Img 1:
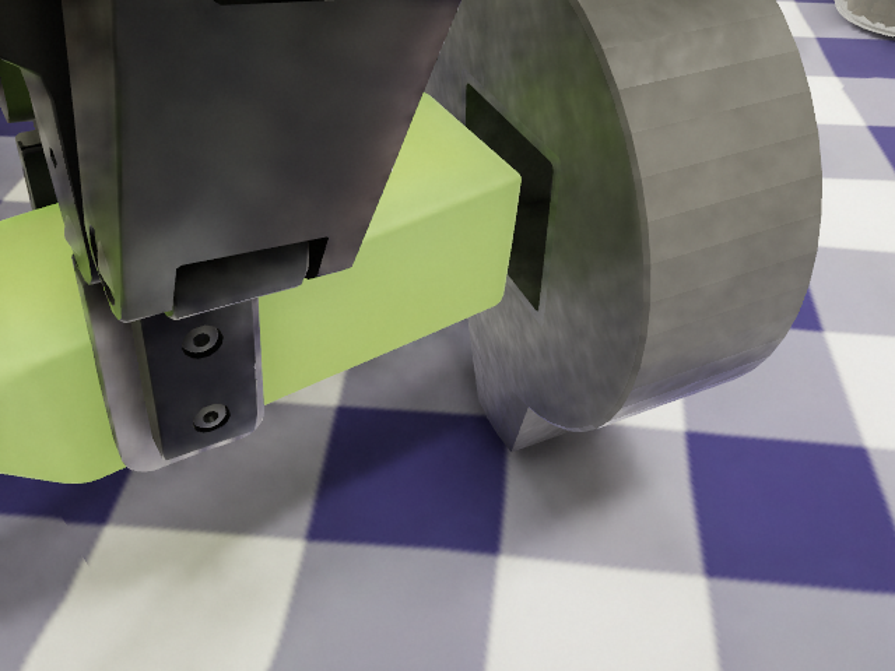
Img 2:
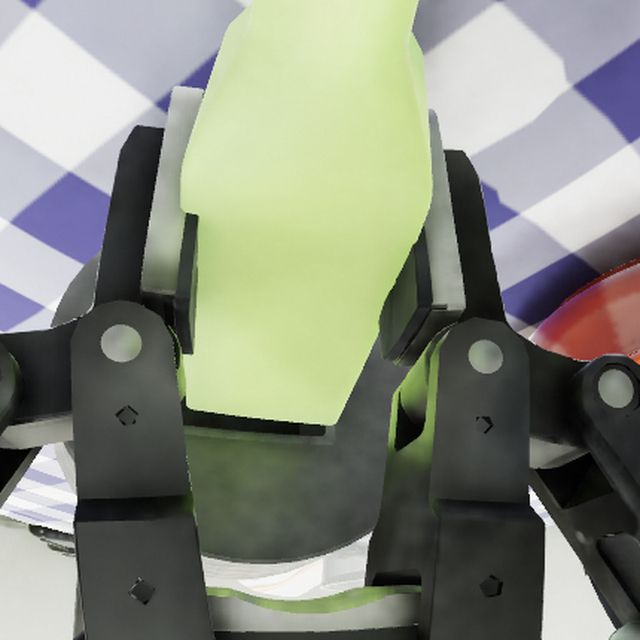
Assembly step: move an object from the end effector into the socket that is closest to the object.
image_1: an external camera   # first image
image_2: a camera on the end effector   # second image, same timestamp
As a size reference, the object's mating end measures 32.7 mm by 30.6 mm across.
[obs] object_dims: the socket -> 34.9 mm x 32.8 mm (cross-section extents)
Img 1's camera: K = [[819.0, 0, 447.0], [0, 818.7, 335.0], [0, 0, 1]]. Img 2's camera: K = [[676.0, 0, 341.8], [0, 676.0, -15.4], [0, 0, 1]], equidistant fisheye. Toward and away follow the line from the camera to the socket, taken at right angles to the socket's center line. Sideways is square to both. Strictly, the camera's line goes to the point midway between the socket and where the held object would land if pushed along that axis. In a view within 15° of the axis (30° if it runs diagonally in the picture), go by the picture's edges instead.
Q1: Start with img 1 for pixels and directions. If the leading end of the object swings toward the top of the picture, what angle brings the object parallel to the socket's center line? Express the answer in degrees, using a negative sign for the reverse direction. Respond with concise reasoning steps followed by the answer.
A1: Leading end at [471, 194]
50 mm back along its center line: [222, 287]
If it were straight, that would be at [208, 260]
The difference has a component of 29.6 px toward the bottom of the picture
At about 5.95 px/mm, that's 29.6 / 5.95 = 5.0 mm
Its rear end leans asin(5.0 / 50) = 6° that way, so its leading end points toward the top of the picture
So: -6

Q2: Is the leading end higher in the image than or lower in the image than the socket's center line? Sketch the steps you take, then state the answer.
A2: Leading end at [471, 194], socket at [502, 196]
Gap along the axis ≈ 5.7 mm
Pushed straight in, it lands at [498, 188]
Its miss has a component of 9.0 px toward the top of the picture
Scale that way ≈ 5.27 px/mm
Offset = 9.0 / 5.27 = 1.7 mm
So: higher

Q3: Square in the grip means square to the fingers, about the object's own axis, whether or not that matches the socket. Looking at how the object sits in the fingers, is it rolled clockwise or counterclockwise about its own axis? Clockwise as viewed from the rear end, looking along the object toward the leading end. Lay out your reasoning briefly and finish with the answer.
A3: Across its leading end, its midline runs from [466, 252] to [476, 128]
Square in the fingers, that would run from [470, 255] to [472, 125]
So it's rolled about 5° clockwise
So: clockwise

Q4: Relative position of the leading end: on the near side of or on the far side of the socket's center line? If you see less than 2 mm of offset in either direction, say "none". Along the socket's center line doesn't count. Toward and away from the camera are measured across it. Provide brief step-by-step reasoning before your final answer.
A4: Img 1: leading end at [471, 194], socket at [502, 196]
Img 2: leading end at [266, 363], socket at [251, 369]
Let g be the gap along the axis, d the offset away from img 1's camera, and s the offset downward in img 1
s ≈ -1.7 mm
In img 1 it looks 5.7 mm out along the axis: 0.92 g + 0.39 d = 5.7
In img 2 it looks 2.9 mm out along the axis: 0.46 g + 0.78 d + 0.42 s = 2.9
Solving: g = 5.6 mm, d = 1.3 mm
So: none

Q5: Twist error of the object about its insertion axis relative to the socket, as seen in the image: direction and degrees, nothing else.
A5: clockwise 6°

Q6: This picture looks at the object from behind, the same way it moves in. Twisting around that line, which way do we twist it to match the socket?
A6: Counterclockwise.

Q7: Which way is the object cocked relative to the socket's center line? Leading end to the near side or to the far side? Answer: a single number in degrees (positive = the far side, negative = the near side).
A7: +7

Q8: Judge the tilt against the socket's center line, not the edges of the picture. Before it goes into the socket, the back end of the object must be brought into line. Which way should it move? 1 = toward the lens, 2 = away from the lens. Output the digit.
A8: 2
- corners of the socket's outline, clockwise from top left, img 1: [465, 78], [553, 165], [539, 315], [464, 219]
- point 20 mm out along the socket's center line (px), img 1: [405, 220]
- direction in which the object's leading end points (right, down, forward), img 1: [0.84, -0.38, 0.39]
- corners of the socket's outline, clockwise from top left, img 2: [182, 300], [320, 319], [327, 438], [172, 423]
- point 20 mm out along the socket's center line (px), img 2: [272, 332]
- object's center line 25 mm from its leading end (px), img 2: [276, 310]
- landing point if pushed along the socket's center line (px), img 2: [260, 372]
